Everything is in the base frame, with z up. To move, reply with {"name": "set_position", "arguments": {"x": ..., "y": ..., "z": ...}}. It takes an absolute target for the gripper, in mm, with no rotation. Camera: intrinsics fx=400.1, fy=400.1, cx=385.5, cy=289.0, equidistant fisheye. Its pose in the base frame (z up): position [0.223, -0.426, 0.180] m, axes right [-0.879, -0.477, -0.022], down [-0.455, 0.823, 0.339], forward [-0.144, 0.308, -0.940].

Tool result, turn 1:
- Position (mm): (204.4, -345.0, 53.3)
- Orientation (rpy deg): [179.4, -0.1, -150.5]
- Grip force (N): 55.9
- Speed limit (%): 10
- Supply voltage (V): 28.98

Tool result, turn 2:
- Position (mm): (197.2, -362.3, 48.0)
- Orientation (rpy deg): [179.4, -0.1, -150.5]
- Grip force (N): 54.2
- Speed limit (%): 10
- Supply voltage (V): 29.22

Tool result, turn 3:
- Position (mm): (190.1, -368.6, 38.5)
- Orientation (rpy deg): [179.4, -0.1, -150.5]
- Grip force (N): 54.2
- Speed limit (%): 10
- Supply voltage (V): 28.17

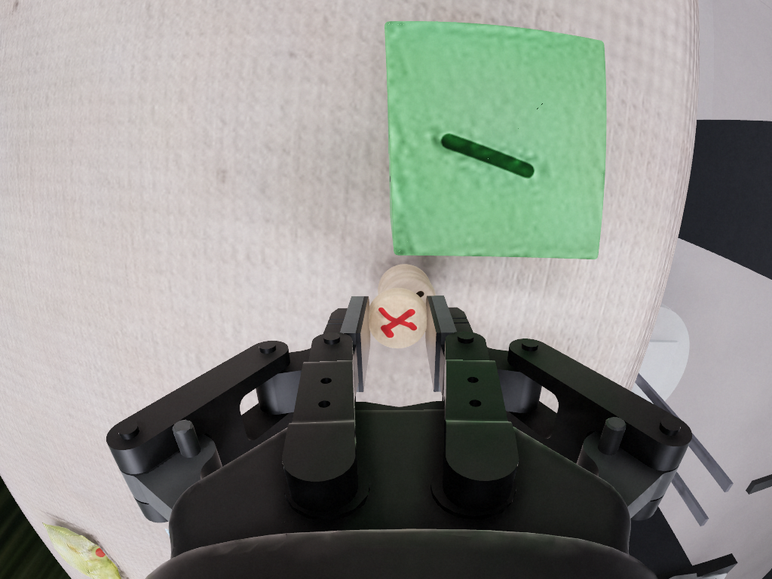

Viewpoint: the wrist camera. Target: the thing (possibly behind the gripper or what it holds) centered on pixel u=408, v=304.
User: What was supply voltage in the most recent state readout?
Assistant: 28.17 V
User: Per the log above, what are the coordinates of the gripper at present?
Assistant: (190.1, -368.6, 38.5)
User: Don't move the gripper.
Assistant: {"name": "set_position", "arguments": {"x": 190.1, "y": -368.6, "z": 38.5}}
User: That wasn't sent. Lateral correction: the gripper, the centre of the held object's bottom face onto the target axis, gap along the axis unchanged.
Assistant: {"name": "set_position", "arguments": {"x": 187.0, "y": -372.3, "z": 38.5}}
